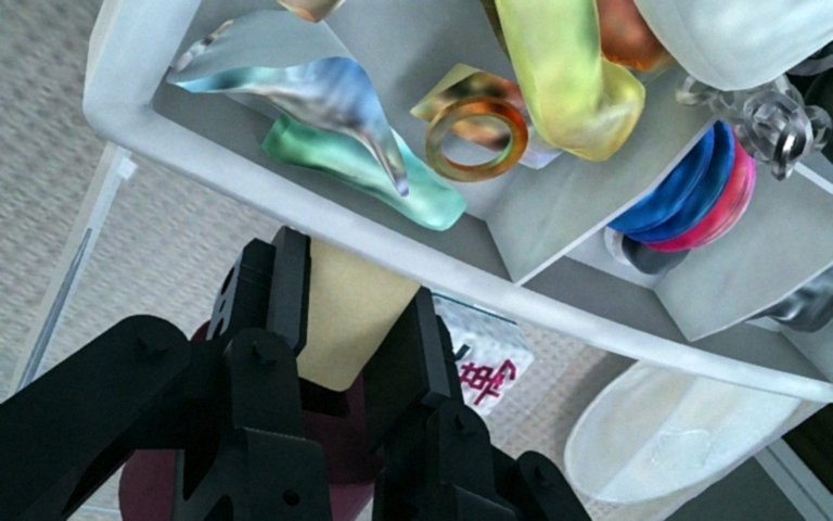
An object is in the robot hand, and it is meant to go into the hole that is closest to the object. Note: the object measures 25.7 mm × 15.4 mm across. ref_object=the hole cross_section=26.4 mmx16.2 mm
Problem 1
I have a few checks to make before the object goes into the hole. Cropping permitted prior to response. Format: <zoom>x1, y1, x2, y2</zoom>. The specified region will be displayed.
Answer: <zoom>160, 220, 460, 520</zoom>
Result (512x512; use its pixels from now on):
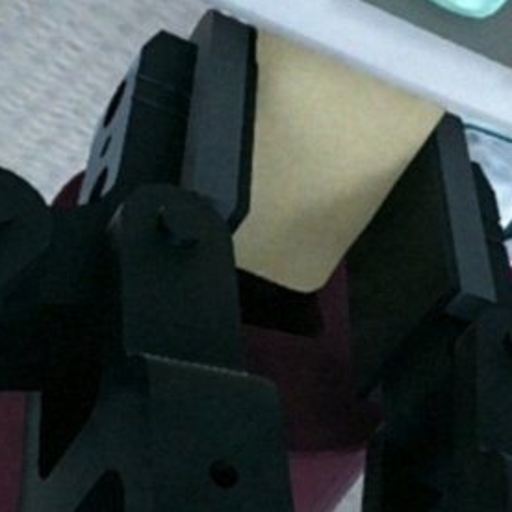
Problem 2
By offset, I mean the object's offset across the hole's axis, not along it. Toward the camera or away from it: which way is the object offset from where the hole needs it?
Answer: Toward
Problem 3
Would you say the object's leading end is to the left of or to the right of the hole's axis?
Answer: left
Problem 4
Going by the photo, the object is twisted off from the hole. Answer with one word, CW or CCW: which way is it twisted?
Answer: CW
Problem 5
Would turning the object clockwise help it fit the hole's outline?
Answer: No.
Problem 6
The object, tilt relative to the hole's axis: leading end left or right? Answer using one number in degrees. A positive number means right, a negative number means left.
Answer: -1
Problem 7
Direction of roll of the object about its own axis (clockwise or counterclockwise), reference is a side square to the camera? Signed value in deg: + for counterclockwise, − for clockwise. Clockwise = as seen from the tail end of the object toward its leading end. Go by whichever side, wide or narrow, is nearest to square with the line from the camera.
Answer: 19
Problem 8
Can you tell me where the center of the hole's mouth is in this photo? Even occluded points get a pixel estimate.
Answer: (244, 287)
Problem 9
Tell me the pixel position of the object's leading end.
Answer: (238, 238)
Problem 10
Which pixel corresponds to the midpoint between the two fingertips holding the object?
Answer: (303, 140)
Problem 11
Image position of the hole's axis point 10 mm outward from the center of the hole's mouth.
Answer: (274, 240)
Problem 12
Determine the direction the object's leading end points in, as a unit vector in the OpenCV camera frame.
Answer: [-0.52, 0.76, 0.39]
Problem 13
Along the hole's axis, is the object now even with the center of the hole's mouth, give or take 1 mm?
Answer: no
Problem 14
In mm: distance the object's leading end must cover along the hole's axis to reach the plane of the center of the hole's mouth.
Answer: 13.5 mm
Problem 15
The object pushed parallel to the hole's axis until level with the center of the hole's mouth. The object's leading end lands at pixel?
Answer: (197, 305)
